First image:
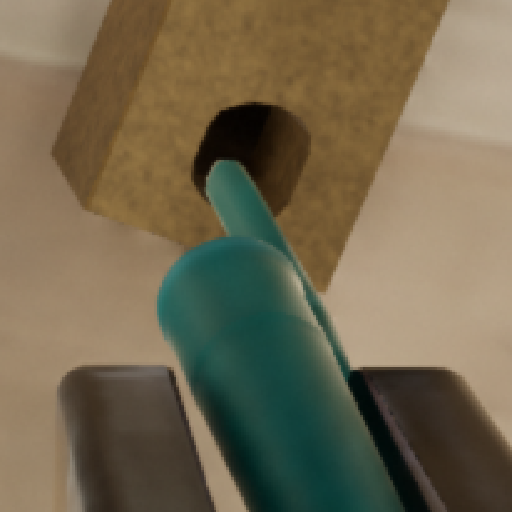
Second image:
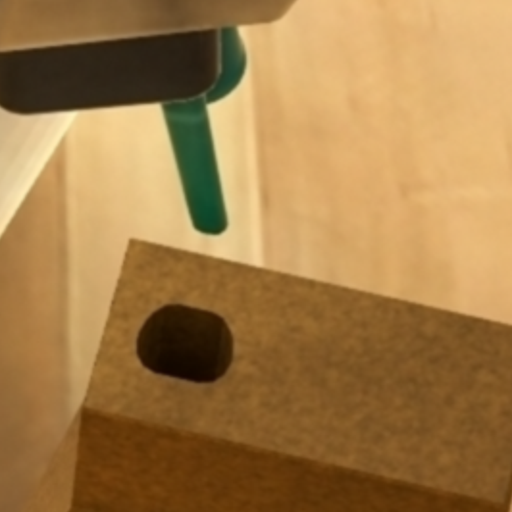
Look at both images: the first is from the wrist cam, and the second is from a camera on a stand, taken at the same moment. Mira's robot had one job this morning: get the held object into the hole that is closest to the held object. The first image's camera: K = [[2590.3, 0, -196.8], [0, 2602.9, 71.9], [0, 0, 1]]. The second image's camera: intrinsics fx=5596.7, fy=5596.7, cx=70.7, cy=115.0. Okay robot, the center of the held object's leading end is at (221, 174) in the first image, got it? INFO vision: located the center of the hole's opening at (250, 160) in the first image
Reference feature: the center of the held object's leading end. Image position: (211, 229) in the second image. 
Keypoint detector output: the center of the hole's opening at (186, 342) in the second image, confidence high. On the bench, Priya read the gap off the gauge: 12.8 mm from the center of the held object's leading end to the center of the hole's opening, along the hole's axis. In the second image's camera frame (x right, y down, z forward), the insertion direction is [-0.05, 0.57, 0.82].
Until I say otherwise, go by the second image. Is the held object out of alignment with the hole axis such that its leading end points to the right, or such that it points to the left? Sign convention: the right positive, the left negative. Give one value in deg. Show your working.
Leading end at (211, 229)
20 mm back along its center line: (189, 122)
If it were straight, that would be at (227, 115)
The difference has a component of 36.6 px to the left
At about 10.3 px/mm, that's 36.6 / 10.3 = 3.6 mm
Its back end leans asin(3.6 / 20) = 10° that way, so its leading end points to the right
Answer: 10
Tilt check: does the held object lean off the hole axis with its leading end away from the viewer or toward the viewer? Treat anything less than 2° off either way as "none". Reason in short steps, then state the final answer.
Leading end at (211, 229)
20 mm back along its center line: (189, 122)
If it were straight, that would be at (227, 115)
The difference has a component of 9.5 px toward the viewer
At about 8.43 px/mm, that's 9.5 / 8.43 = 1.1 mm
Its back end leans asin(1.1 / 20) = 3° that way, so its leading end points away from the viewer
Answer: Away
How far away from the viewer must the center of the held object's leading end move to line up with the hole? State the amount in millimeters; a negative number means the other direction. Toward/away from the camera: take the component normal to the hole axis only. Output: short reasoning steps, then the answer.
The second image: leading end at (211, 229), hole at (186, 342)
The first image: leading end at (221, 174), hole at (250, 160)
Let g be the gap along the axis, d the offset away from the second image's camera, and s the offset to the right in the second image
s ≈ 1.0 mm
In the second image it looks 11.6 mm out along the axis: 0.54 g + 0.84 d = 11.6
In the first image it looks -0.6 mm out along the axis: 0.33 g - 0.78 d - 0.53 s = -0.6
Solving: g = 12.9 mm, d = 5.5 mm
Answer: -5.5
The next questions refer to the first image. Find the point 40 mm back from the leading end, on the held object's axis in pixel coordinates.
(358, 454)
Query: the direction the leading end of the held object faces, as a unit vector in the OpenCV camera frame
[-0.06, -0.40, 0.92]
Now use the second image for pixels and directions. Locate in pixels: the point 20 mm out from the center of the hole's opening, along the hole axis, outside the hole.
(200, 233)
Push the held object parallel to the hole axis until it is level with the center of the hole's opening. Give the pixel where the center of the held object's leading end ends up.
(202, 298)
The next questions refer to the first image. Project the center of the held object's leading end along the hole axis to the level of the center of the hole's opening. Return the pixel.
(188, 133)
